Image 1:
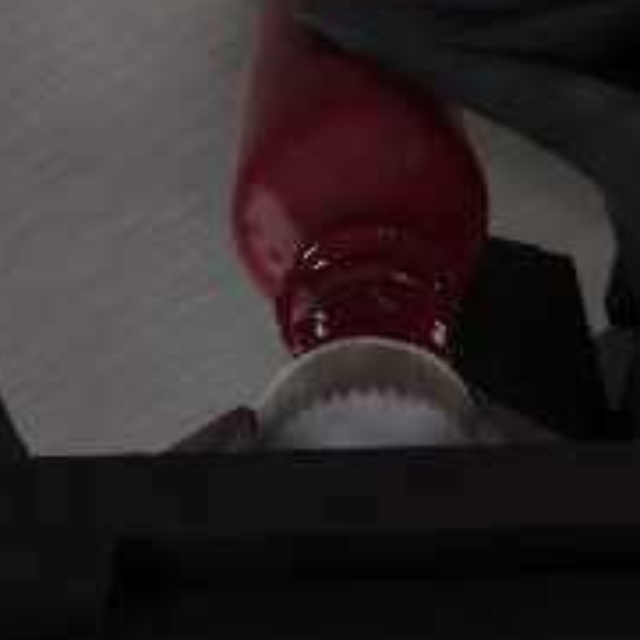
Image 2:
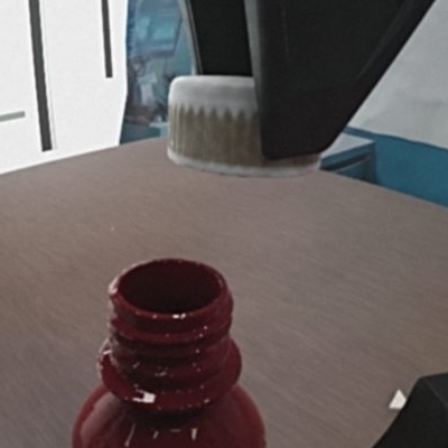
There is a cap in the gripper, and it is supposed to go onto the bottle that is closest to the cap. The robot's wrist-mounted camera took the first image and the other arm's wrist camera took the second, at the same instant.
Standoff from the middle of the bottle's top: 25.4 mm
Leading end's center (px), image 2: (244, 157)
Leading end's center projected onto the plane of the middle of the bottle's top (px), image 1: (357, 307)
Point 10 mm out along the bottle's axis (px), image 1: (377, 437)
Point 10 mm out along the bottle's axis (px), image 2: (170, 240)
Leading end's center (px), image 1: (365, 431)
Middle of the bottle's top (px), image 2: (170, 284)

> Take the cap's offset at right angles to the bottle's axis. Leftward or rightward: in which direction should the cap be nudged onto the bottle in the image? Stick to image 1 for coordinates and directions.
Rightward

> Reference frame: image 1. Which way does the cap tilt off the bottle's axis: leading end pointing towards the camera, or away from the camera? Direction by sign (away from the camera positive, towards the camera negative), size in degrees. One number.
+2

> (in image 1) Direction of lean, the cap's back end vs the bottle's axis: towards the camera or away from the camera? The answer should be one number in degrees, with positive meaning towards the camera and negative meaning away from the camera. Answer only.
+2
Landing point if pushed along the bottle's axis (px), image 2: (238, 270)

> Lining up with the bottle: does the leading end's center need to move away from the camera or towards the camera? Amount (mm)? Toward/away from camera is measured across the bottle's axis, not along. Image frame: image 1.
Away, 16.0 mm

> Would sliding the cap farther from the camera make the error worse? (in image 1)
No
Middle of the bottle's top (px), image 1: (374, 389)
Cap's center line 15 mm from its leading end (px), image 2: (247, 81)
